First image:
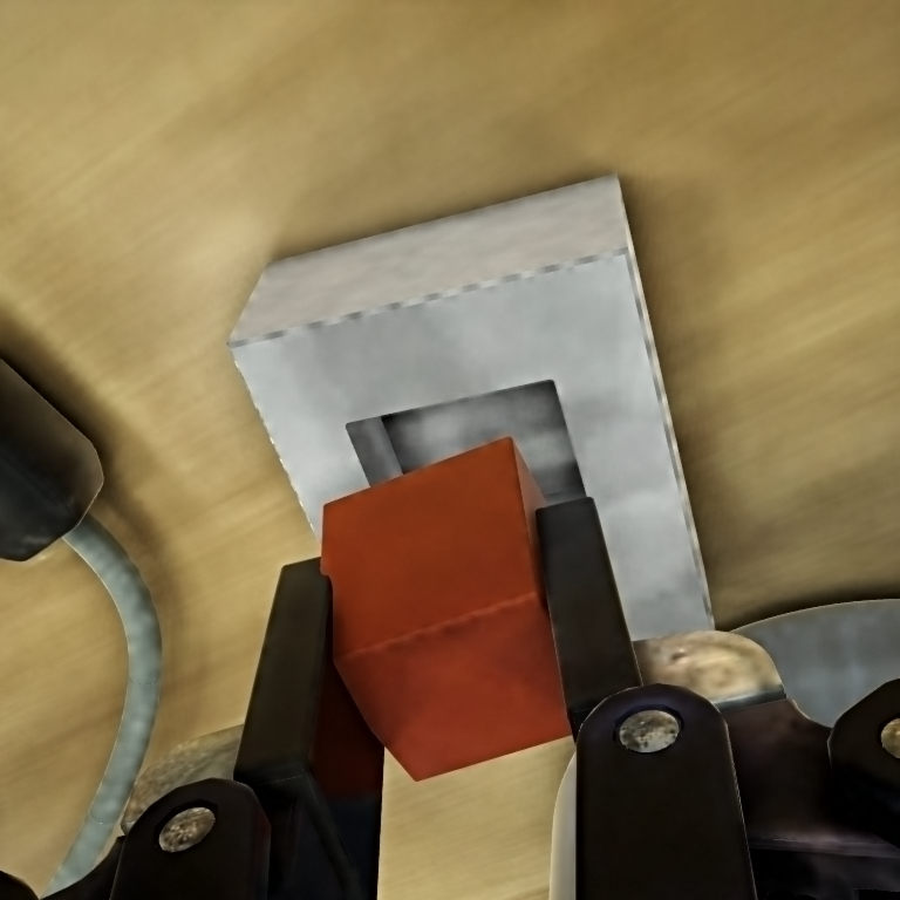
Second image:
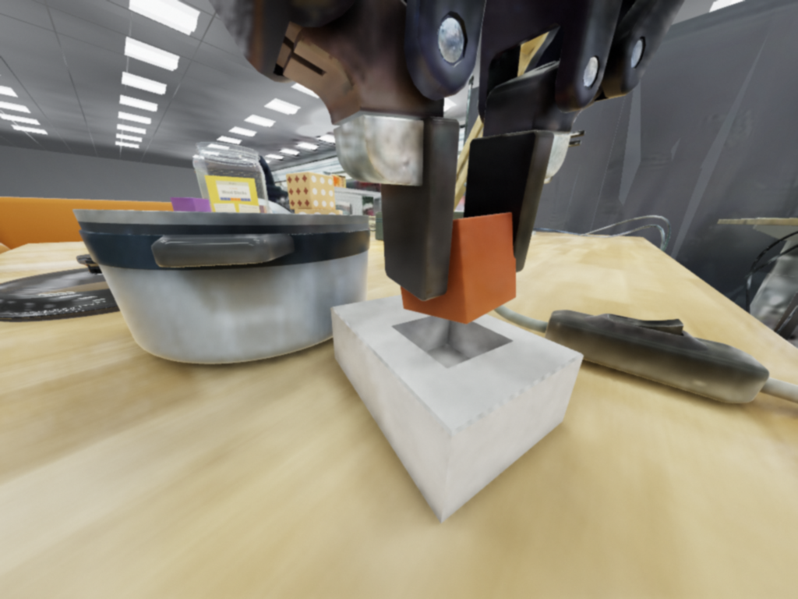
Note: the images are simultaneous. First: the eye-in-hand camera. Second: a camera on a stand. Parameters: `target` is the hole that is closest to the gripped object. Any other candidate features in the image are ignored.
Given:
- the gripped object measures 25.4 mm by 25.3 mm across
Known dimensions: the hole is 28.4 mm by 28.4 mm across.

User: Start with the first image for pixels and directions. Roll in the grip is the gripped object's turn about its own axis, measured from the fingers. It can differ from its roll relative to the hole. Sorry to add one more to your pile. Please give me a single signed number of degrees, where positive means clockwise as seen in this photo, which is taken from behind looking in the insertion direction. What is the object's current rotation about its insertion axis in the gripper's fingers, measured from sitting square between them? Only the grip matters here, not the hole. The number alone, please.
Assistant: -9.1
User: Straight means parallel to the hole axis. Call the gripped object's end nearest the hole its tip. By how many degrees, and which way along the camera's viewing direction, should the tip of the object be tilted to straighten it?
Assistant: 5.6° away from the camera
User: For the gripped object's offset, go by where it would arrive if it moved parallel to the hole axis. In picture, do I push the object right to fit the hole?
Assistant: Yes
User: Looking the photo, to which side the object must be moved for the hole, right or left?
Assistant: Right
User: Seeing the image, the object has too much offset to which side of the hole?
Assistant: The left
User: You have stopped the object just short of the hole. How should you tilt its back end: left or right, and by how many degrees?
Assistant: Left, 8.4°
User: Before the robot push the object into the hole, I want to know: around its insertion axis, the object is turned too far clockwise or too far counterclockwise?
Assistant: Too far counterclockwise
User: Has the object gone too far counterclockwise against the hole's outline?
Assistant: Yes
